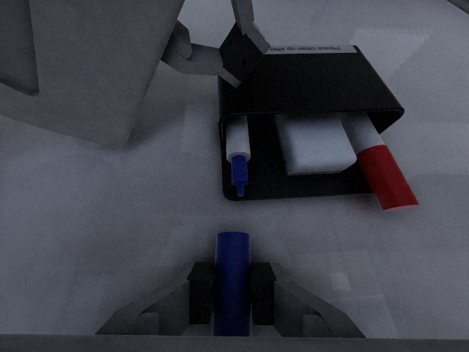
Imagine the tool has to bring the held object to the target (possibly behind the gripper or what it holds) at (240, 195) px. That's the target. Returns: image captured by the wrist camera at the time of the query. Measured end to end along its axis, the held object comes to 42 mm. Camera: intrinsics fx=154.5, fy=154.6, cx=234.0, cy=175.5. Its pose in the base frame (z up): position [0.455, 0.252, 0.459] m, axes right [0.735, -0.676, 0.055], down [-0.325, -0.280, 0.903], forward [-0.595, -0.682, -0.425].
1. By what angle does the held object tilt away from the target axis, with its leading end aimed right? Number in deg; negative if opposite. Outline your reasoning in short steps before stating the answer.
Leading end at (233, 235)
30 mm back along its center line: (232, 303)
If it were straight, that would be at (236, 301)
The difference has a component of 3.9 px left
At about 2.09 px/mm, that's 3.9 / 2.09 = 1.9 mm
Its rear end leans asin(1.9 / 30) = 4° that way, so its leading end points right
Answer: +4
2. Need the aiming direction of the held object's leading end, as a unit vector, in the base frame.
[-0.03, -0.13, -0.99]
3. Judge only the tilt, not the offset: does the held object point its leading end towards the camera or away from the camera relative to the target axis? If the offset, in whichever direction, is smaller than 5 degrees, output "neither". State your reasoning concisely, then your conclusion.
Leading end at (233, 235)
30 mm back along its center line: (232, 303)
If it were straight, that would be at (236, 301)
The difference has a component of 2.4 px towards the camera
At about 0.66 px/mm, that's 2.4 / 0.66 = 3.6 mm
Its rear end leans asin(3.6 / 30) = 7° that way, so its leading end points away from the camera
Answer: Away
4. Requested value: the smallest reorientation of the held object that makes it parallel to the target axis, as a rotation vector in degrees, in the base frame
[8, -2, 0]
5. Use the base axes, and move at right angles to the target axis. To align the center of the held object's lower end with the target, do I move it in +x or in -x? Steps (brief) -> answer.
Move right ≈ 6.2 mm, along [0.76, -0.66, 0.00]
Move away from the camera ≈ 1.0 mm, along [-0.66, -0.76, 0.00]
x: 6.2 × 0.76 + 1.0 × -0.66 = 4.1 mm
Answer: +x
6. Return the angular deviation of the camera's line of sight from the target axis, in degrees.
72 degrees
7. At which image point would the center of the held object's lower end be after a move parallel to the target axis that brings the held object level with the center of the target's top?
(231, 195)
